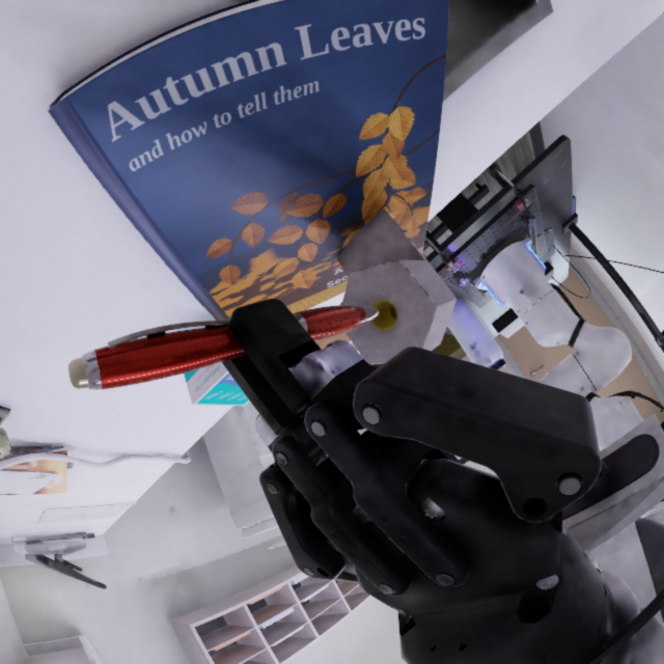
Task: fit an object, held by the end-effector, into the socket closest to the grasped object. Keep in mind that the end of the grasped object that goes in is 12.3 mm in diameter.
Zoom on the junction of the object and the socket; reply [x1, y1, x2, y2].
[300, 250, 430, 380]
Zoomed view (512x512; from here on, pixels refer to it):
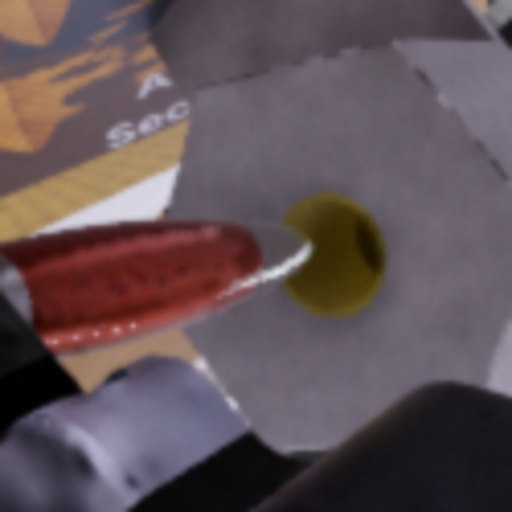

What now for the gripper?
Swing the object's back end 3° toward the bottom of the picture and 7° to the near side, pivoting on its leading end. Shift the object 2 mm toward the bottom of the picture and 3 mm to the far side. Then push it straight in.
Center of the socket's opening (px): [329, 256]
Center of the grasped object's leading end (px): [301, 247]
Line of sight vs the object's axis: 35°
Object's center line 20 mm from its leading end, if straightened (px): [221, 270]
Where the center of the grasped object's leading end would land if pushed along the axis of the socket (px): [342, 235]
